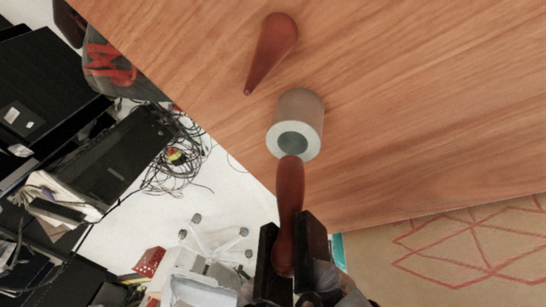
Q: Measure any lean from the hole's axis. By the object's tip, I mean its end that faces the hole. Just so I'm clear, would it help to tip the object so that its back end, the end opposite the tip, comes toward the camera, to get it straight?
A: No

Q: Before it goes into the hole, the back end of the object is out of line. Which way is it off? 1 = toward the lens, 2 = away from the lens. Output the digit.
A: 1

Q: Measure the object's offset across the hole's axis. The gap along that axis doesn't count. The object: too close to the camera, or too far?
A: Too far

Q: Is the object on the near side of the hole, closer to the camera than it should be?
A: No

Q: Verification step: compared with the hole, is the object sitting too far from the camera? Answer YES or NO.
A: YES

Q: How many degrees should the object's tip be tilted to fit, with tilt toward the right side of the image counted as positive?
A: 8°
